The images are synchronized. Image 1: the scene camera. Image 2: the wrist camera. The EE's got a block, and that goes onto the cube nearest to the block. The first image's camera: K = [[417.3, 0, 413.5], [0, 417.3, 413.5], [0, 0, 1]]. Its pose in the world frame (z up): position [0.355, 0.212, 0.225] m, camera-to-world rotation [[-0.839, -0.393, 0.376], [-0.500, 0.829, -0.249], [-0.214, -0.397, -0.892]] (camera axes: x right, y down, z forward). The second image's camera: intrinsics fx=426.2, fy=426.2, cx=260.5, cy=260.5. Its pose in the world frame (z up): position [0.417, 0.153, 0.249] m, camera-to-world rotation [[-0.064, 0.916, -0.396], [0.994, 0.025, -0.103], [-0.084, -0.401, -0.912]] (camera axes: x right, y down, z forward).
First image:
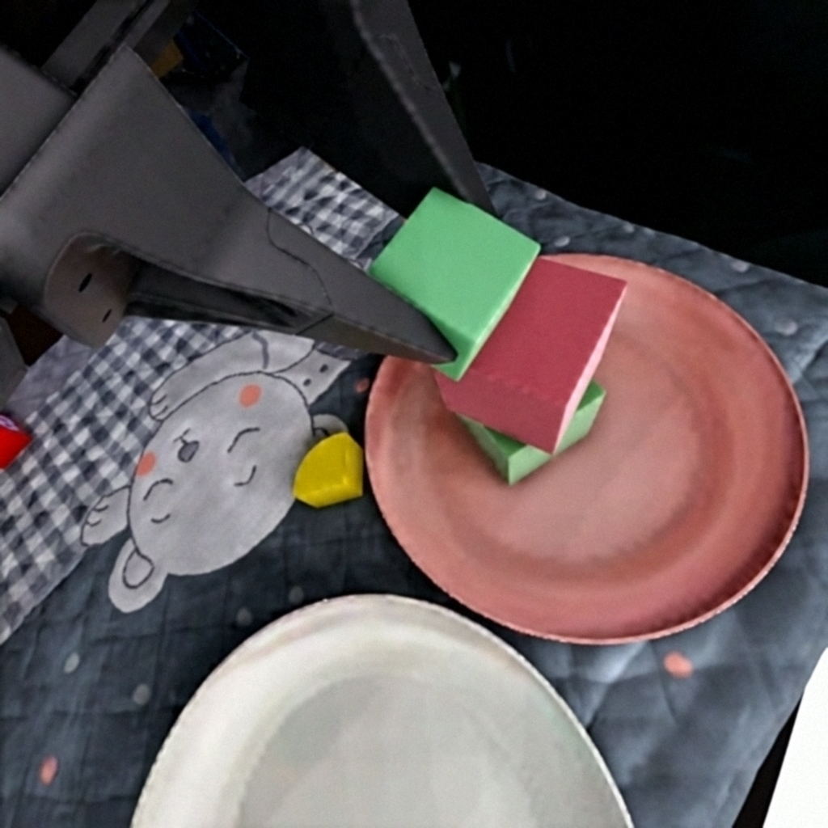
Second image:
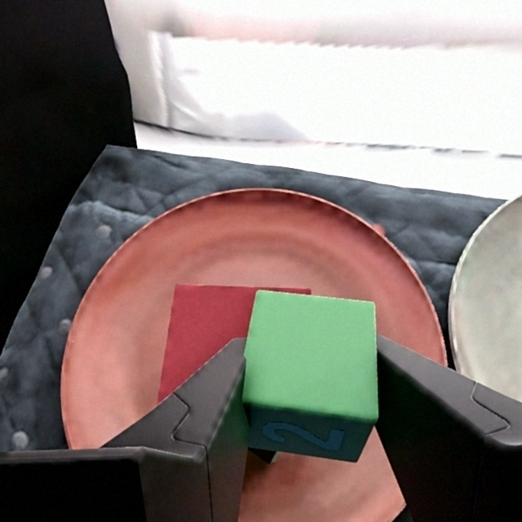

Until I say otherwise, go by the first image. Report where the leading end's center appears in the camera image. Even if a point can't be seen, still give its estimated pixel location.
(441, 316)
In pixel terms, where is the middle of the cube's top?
(524, 315)
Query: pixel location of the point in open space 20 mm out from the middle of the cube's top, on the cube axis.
(526, 273)
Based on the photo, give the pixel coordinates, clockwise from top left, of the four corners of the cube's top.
(490, 243), (629, 279), (567, 405), (424, 349)
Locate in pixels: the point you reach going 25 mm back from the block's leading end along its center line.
(452, 267)
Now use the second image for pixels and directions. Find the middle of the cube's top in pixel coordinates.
(235, 354)
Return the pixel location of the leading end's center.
(304, 400)
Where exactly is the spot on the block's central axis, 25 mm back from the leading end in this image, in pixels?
(309, 354)
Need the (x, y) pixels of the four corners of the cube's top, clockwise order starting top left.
(174, 282), (311, 287), (309, 440), (151, 429)
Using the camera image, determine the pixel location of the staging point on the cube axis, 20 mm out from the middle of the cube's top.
(226, 341)
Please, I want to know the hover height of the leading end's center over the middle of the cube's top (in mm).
21 mm
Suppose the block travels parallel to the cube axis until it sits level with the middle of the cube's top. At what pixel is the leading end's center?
(303, 407)
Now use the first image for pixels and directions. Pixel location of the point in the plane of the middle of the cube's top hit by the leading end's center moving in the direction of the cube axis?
(451, 354)
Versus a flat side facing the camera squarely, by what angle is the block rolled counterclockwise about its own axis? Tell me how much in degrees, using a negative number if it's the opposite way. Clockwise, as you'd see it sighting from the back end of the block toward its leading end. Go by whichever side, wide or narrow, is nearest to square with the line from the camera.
-21
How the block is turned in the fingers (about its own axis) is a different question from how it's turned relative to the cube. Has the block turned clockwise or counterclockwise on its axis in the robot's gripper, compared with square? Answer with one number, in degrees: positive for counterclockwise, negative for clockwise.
-10
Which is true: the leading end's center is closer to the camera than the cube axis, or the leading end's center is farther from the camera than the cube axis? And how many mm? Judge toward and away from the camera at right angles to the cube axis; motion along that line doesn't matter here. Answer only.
Closer, 12 mm
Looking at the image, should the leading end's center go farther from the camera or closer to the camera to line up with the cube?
Farther
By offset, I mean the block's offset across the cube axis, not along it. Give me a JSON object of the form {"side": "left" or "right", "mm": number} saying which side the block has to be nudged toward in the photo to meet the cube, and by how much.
{"side": "right", "mm": 25}
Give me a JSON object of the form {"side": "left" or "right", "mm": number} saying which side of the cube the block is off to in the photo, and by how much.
{"side": "left", "mm": 25}
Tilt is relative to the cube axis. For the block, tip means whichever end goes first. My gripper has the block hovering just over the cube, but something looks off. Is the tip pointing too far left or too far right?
Too far left.
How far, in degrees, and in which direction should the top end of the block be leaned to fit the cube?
14° to the left
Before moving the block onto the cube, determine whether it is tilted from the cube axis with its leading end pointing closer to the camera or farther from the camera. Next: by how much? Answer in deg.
Farther, 11°
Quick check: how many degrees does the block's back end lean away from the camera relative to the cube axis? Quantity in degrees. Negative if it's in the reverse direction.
-11
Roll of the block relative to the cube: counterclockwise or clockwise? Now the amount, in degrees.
Clockwise, 4°
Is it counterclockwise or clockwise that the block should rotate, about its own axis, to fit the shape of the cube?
Counterclockwise
